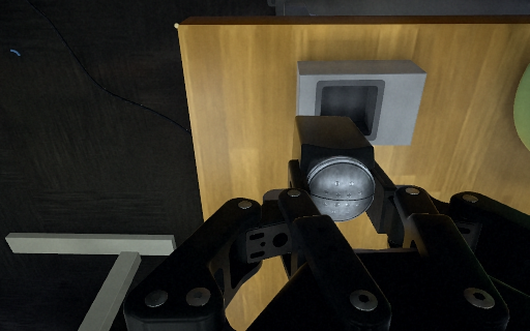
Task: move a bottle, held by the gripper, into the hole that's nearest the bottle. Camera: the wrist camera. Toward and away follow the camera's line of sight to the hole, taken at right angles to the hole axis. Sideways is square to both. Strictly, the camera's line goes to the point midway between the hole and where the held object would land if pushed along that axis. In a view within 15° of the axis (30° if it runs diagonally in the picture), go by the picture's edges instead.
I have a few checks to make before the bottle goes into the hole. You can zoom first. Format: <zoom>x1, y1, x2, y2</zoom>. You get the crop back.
<zoom>190, 30, 420, 260</zoom>
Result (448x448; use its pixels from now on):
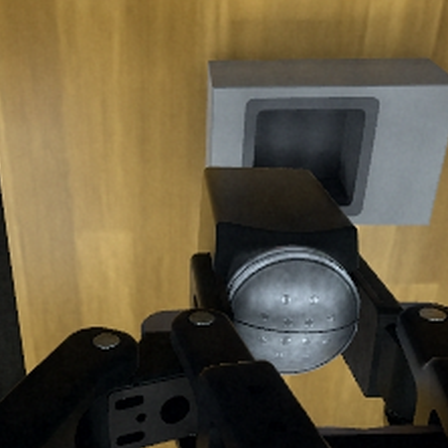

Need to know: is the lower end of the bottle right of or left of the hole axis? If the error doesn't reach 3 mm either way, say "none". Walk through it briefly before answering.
Leading end at (252, 218), hole at (306, 160)
Gap along the axis ≈ 45.4 mm
Pushed straight in, it lands at (240, 161)
Its miss has a component of 63.0 px left
Scale that way ≈ 2.76 px/mm
Offset = 63.0 / 2.76 = 22.8 mm
Answer: Left

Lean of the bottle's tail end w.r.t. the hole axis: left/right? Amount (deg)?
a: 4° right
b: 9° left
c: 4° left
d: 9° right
a

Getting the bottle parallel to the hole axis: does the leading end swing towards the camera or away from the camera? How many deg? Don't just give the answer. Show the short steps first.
Leading end at (252, 218)
50 mm back along its center line: (279, 288)
If it were straight, that would be at (271, 311)
The difference has a component of 18.6 px towards the camera
At about 3.32 px/mm, that's 18.6 / 3.32 = 5.6 mm
Its tail end leans asin(5.6 / 50) = 6° that way, so its leading end points away from the camera
Answer: 6° towards

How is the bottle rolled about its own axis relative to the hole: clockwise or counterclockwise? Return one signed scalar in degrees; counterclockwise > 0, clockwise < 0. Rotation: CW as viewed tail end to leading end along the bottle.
-3

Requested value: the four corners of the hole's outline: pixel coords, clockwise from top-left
(256, 109), (367, 108), (352, 207), (250, 207)

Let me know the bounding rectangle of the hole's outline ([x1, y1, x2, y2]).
[250, 108, 367, 207]

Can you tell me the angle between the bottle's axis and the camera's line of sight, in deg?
22

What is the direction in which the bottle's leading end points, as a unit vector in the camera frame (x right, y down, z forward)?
[0.01, -0.41, 0.91]

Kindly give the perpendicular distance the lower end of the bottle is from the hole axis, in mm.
24.2
